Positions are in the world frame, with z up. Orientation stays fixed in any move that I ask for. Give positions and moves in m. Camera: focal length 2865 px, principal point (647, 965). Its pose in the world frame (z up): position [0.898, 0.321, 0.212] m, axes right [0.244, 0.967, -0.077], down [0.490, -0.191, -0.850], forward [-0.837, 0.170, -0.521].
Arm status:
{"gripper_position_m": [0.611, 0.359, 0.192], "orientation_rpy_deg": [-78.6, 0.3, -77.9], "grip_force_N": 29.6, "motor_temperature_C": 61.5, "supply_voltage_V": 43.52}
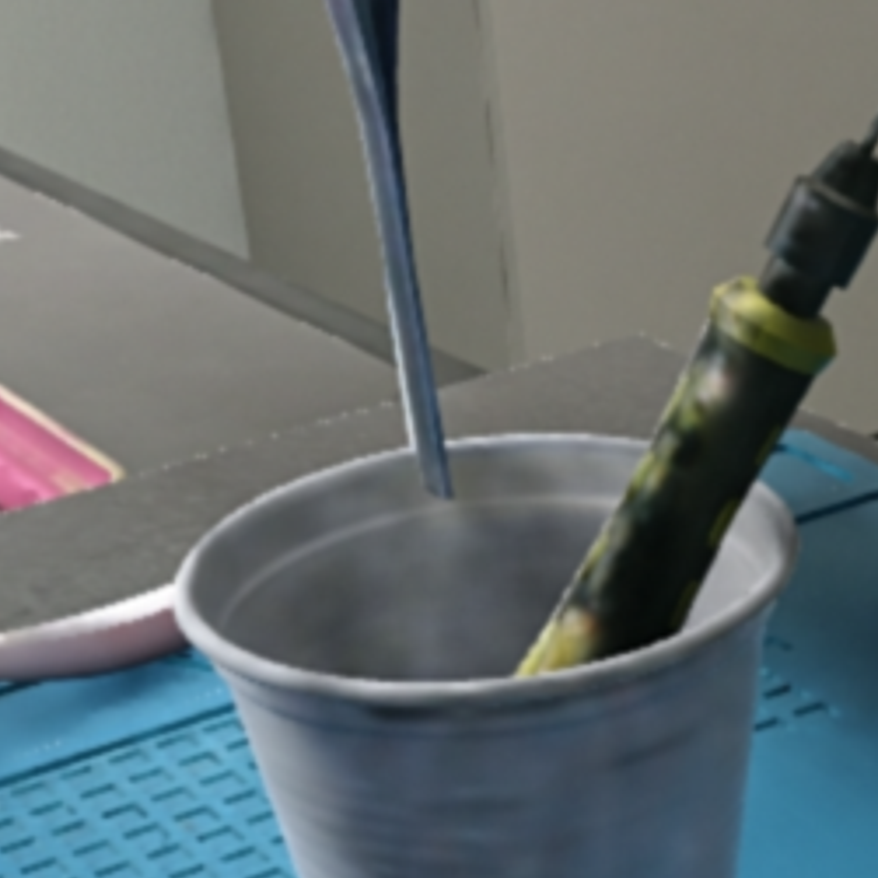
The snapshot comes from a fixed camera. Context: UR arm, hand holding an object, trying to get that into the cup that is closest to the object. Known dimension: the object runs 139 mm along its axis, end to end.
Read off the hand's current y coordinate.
0.359
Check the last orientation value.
[-78.6, 0.3, -77.9]
